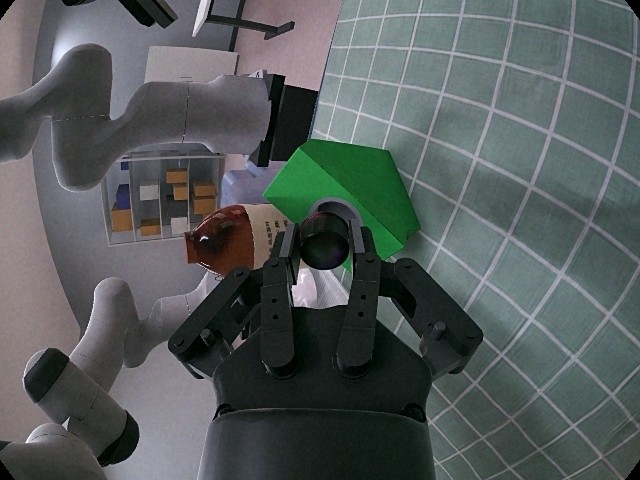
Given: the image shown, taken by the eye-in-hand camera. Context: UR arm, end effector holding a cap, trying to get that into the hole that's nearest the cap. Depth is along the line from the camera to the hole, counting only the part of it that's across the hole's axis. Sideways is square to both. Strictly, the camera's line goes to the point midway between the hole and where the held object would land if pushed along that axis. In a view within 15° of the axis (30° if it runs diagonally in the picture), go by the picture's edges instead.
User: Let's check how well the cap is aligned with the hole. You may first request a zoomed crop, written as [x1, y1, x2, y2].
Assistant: [260, 160, 390, 290]
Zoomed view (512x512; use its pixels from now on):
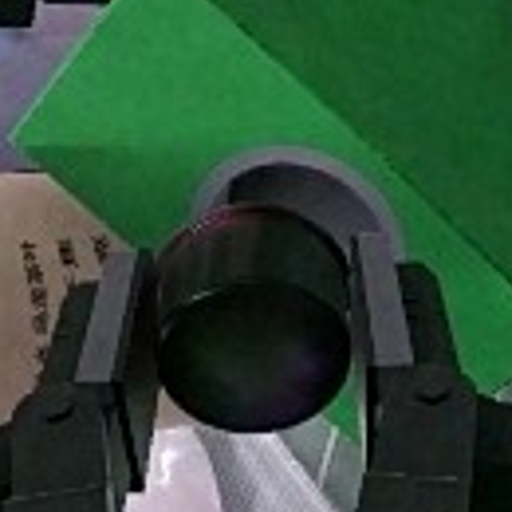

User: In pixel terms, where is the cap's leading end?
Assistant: (252, 287)

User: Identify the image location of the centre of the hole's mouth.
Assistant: (294, 247)

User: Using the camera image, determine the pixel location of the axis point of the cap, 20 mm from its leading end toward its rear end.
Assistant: (252, 362)

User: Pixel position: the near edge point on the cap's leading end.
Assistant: (291, 207)

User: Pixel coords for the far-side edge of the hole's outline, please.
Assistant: (258, 311)

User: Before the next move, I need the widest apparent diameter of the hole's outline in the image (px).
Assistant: 188 px

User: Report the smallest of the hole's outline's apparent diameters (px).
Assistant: 153 px

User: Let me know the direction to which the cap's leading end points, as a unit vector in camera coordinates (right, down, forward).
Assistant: [0.01, -0.59, 0.80]

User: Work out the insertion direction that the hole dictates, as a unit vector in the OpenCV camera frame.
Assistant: [0.32, -0.56, 0.77]

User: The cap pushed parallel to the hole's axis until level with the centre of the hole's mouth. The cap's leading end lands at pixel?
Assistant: (291, 217)

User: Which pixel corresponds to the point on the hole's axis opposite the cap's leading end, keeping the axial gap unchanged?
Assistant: (255, 318)

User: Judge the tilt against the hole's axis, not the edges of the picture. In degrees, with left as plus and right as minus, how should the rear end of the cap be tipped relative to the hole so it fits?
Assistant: +17°

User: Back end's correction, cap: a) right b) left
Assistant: b

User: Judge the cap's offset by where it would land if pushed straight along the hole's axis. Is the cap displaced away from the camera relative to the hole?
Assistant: No

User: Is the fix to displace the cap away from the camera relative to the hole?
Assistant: Yes

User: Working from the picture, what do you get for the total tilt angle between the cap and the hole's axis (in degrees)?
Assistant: 18 degrees
